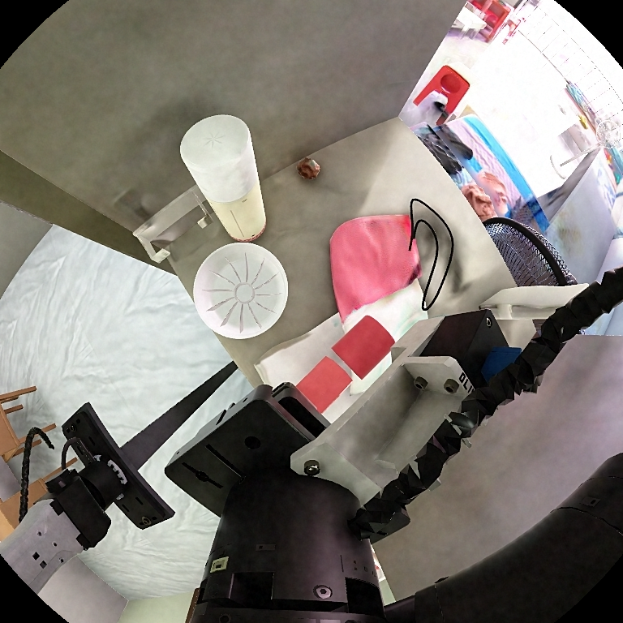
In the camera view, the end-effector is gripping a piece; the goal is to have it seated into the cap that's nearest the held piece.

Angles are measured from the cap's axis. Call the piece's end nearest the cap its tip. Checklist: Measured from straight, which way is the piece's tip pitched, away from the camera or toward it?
The tip is pitched 11° away from the camera.

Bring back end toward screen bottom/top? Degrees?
Toward screen top, 3°
